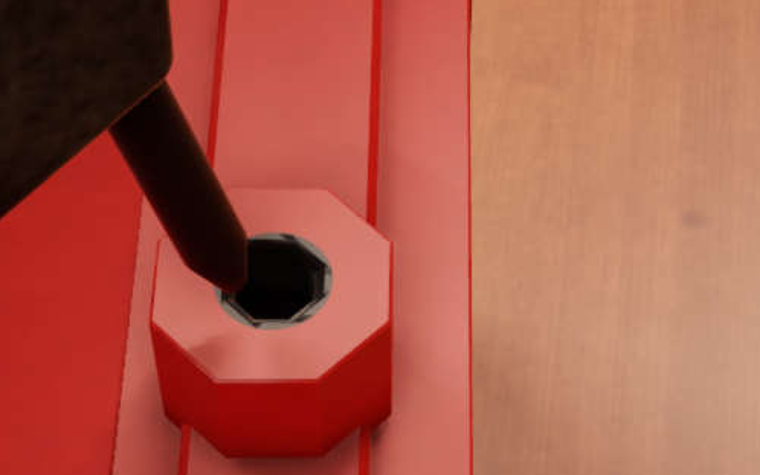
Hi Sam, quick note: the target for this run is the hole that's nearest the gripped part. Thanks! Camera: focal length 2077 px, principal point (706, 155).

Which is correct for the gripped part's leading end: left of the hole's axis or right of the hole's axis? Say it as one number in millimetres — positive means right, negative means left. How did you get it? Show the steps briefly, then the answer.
Leading end at (234, 282), hole at (273, 280)
Gap along the axis ≈ 5.1 mm
Pushed straight in, it lands at (237, 313)
Its miss has a component of 38.8 px left
Scale that way ≈ 11.02 px/mm
Offset = 38.8 / 11.02 = 3.5 mm
Answer: -3.5
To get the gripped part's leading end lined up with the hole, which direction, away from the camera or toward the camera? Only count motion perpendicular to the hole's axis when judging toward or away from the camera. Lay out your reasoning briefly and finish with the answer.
Leading end at (234, 282), hole at (273, 280)
Gap along the axis ≈ 5.1 mm
Pushed straight in, it lands at (237, 313)
Its miss has a component of 29.3 px toward the camera
Scale that way ≈ 8.97 px/mm
Offset = 29.3 / 8.97 = 3.3 mm
Answer: Away
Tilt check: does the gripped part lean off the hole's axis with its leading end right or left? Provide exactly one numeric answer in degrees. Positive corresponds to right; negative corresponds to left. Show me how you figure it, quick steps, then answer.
Leading end at (234, 282)
20 mm back along its center line: (161, 150)
If it were straight, that would be at (219, 148)
The difference has a component of 58.3 px left
At about 12.44 px/mm, that's 58.3 / 12.44 = 4.7 mm
Its top leans asin(4.7 / 20) = 14° that way, so its leading end points right
Answer: 14
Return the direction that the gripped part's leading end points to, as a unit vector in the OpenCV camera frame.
[0.12, 0.60, 0.79]
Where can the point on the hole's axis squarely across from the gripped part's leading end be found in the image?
(270, 249)
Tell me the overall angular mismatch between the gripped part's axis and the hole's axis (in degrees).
14°
